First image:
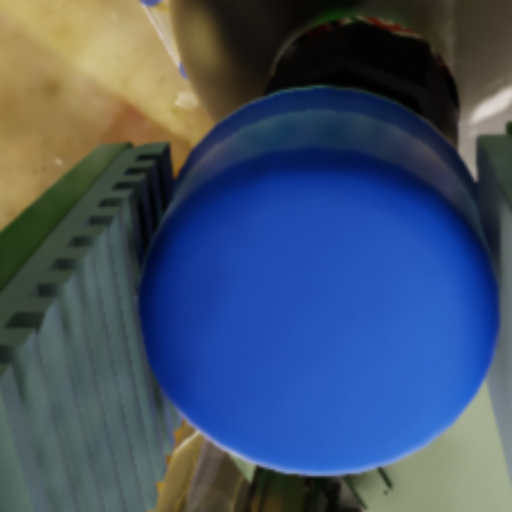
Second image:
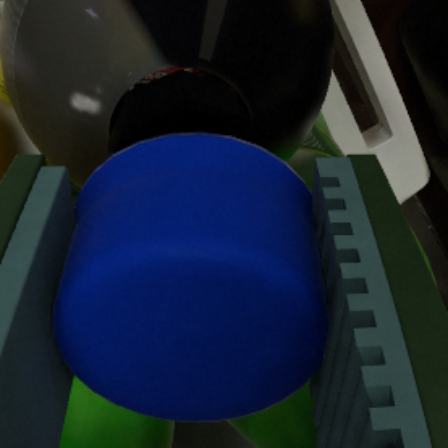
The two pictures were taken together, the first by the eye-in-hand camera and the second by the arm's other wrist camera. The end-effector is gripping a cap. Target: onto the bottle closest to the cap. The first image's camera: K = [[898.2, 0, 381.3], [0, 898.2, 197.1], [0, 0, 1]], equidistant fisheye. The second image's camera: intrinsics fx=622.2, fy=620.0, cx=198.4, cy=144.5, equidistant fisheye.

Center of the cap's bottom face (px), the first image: (324, 245)
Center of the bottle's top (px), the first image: (347, 161)
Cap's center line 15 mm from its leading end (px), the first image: (318, 314)
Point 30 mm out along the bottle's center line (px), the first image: (306, 309)
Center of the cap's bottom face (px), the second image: (196, 240)
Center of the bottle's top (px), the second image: (186, 174)
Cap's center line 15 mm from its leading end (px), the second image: (191, 329)
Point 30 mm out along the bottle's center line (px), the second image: (204, 291)
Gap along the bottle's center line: 19 mm
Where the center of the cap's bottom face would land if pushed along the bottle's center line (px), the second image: (186, 174)
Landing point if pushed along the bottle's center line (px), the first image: (348, 161)
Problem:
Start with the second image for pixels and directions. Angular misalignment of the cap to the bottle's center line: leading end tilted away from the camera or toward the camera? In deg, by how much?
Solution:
Toward, 8°
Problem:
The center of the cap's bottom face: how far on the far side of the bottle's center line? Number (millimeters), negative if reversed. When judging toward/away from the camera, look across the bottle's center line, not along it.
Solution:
0
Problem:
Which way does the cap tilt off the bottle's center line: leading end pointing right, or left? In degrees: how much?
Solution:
Right, 7°
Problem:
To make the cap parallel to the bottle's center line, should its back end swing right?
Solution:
Yes
